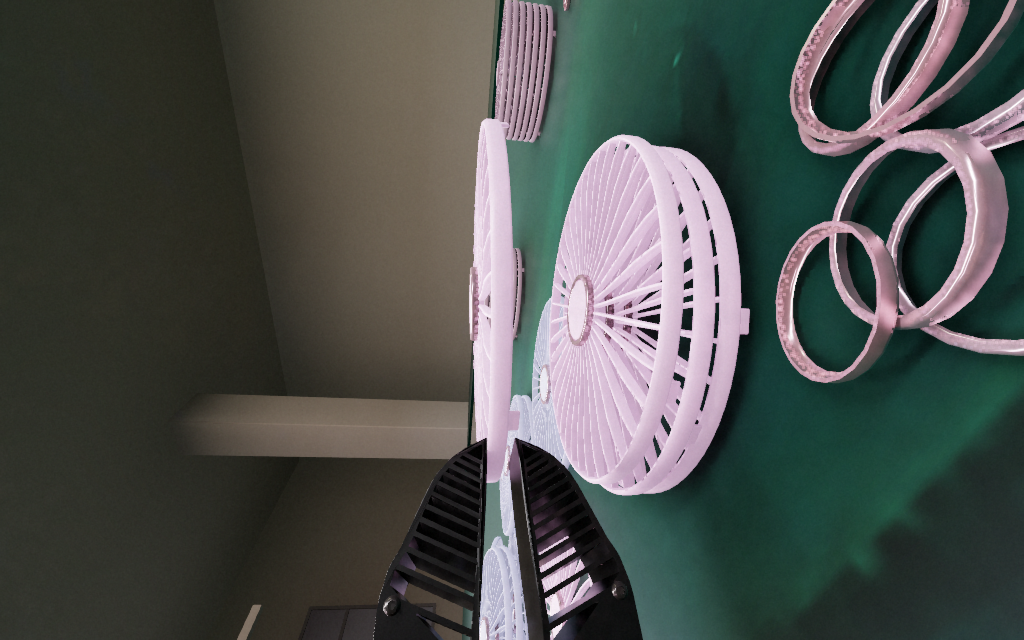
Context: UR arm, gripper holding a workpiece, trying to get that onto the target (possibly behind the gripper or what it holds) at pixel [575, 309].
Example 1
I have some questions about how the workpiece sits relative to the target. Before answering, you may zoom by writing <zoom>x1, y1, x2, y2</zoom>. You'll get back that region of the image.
<zoom>250, 70, 710, 530</zoom>
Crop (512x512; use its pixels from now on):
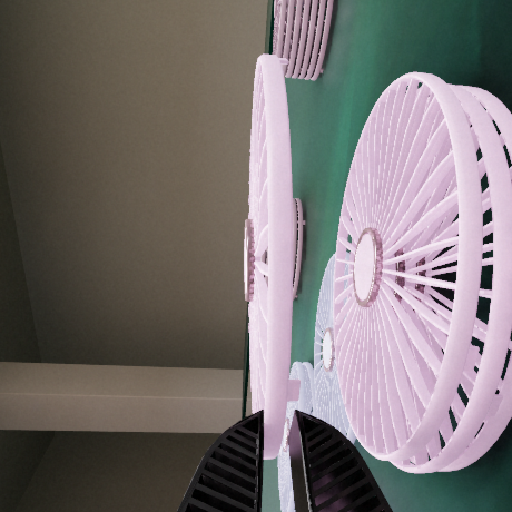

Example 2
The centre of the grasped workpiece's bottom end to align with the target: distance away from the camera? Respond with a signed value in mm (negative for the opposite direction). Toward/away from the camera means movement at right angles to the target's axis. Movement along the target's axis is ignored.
0.1

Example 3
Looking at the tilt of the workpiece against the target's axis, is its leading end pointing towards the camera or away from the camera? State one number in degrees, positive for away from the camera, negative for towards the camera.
0.8

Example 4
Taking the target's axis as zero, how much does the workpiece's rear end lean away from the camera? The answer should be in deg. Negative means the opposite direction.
-0.8

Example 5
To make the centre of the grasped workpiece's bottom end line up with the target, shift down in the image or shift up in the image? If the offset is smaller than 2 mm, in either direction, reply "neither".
neither

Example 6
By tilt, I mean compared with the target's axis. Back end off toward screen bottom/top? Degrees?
Toward screen bottom, 3.3°

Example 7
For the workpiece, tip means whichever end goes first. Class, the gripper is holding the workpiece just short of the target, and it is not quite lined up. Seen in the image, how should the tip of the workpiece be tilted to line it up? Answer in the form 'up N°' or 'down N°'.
down 3.3°
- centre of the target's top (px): (362, 267)
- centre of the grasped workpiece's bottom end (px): (276, 260)
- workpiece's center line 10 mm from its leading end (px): (250, 260)
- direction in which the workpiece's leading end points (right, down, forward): [0.99, 0.00, 0.13]
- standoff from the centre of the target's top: 34.0 mm
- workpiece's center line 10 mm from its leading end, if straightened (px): (250, 259)
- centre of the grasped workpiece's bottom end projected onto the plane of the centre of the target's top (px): (362, 265)
